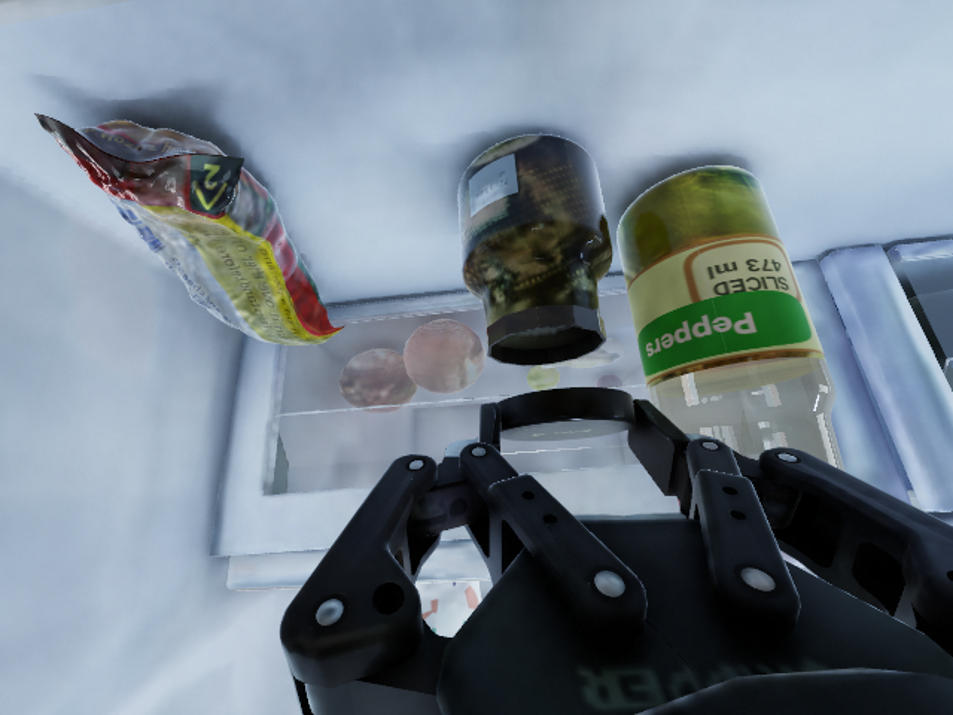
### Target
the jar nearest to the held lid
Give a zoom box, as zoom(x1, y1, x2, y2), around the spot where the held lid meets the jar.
zoom(440, 220, 720, 500)
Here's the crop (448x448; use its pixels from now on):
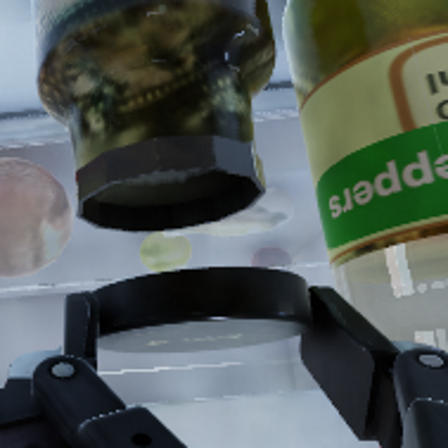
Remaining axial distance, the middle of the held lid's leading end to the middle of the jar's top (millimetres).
24.8 mm
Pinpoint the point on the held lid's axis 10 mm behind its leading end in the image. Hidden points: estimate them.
(195, 331)
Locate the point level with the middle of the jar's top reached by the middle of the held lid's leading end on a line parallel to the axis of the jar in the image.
(180, 207)
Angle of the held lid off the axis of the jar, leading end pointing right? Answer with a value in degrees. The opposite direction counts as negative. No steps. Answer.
1
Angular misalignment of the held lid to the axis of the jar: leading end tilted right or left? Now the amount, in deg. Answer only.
Right, 1°
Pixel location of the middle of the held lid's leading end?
(191, 294)
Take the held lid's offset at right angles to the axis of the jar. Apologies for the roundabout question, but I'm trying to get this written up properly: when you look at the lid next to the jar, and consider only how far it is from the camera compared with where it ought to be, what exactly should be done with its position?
Move it closer to the camera
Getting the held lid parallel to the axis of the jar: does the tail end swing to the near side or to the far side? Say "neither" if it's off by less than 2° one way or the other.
neither
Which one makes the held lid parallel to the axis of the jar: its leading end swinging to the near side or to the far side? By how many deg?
Near side, 1°
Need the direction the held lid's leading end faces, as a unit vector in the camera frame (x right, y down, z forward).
[-0.04, -0.94, 0.33]
